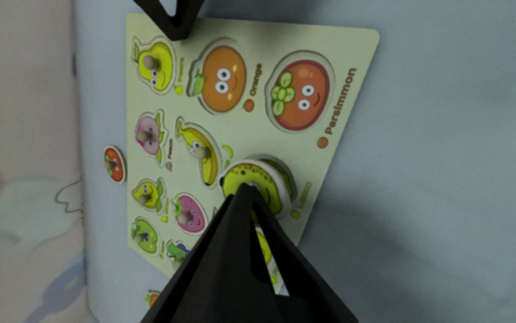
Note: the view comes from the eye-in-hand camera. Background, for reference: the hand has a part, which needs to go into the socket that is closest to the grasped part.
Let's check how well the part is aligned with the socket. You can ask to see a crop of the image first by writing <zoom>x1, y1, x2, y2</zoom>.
<zoom>180, 110, 320, 250</zoom>
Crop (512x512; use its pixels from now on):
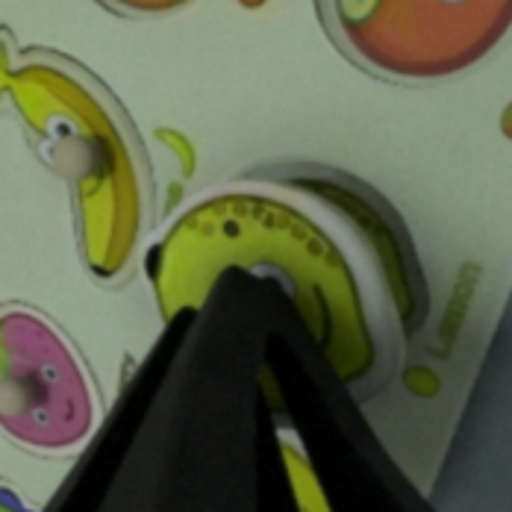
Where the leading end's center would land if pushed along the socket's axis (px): [304, 267]
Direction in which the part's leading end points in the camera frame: [0.42, -0.14, 0.90]
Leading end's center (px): [266, 300]
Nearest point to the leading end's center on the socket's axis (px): [267, 300]
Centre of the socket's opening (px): [305, 267]
